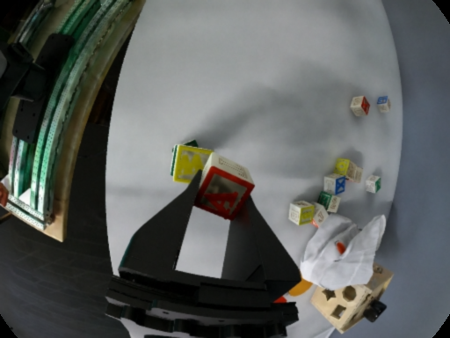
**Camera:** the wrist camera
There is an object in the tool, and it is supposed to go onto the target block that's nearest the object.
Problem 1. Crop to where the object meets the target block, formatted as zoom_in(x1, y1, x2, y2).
zoom_in(120, 100, 270, 250)
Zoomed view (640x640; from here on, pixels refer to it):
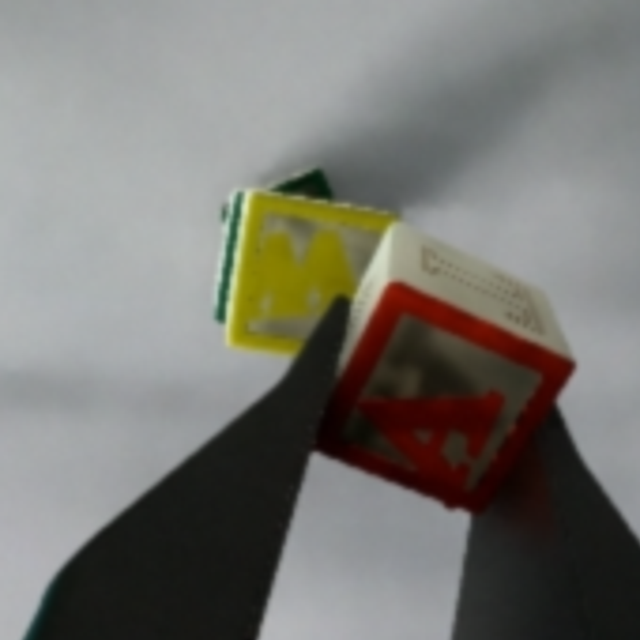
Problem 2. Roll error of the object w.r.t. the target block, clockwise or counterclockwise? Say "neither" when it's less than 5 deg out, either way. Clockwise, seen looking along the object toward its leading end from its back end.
Clockwise
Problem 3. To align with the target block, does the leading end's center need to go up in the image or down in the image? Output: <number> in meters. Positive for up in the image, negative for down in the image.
+0.0070
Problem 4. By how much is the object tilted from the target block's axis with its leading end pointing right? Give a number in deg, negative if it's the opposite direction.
+13
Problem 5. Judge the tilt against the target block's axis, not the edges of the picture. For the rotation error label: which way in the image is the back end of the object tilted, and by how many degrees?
Left, 13°
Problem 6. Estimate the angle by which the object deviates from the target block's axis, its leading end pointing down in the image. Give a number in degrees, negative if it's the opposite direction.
-12
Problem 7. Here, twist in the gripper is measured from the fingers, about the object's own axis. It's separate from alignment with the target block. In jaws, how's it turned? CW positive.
+9°
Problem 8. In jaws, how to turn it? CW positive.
-9°
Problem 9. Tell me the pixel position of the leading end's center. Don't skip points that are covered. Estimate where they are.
[433, 326]
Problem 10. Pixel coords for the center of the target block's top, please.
[315, 281]
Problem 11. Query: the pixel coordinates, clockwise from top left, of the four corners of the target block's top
[249, 190], [404, 215], [378, 367], [225, 348]
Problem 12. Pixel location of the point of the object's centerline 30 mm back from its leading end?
[440, 408]
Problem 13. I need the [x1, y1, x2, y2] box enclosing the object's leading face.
[322, 216, 547, 423]
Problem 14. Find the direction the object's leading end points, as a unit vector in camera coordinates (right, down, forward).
[-0.05, -0.36, 0.93]
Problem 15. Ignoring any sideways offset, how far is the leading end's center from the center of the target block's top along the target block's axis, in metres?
Can't tell exactly from nearly end-on: roughly 0.0080 to 0.0230 m. A look from the side would help.
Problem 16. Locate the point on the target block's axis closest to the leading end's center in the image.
[324, 291]
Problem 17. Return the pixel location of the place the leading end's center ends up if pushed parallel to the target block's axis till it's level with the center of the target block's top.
[415, 313]
